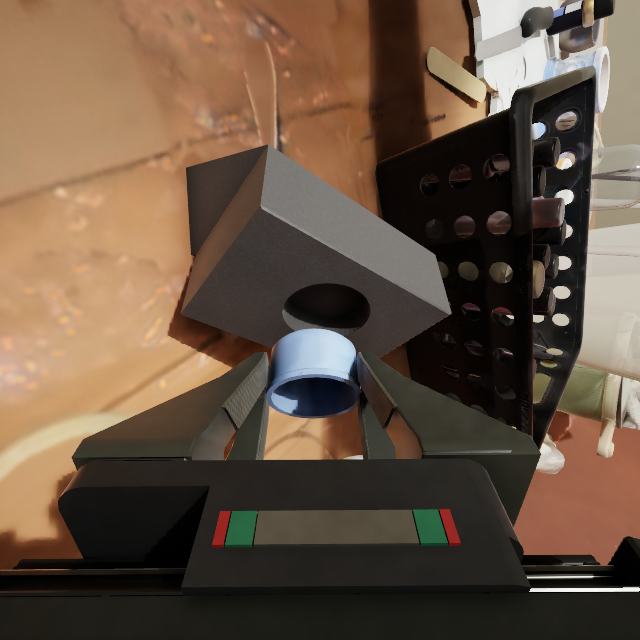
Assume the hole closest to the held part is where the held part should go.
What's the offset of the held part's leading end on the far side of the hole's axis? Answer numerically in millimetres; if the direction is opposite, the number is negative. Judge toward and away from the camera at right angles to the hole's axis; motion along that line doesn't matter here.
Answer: 3.4
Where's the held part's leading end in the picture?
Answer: (313, 350)
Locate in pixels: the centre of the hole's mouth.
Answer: (326, 313)
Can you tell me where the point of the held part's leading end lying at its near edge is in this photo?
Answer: (312, 326)
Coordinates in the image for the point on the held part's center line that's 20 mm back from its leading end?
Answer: (314, 398)
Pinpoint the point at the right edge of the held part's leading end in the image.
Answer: (354, 349)
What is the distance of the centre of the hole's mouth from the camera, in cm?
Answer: 15.4 cm
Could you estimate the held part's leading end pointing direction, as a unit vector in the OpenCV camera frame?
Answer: [-0.02, -0.79, 0.61]
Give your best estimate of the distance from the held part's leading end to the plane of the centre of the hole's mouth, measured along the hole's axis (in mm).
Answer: 15.3 mm
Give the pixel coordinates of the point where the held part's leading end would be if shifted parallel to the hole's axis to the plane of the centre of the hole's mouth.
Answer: (313, 318)
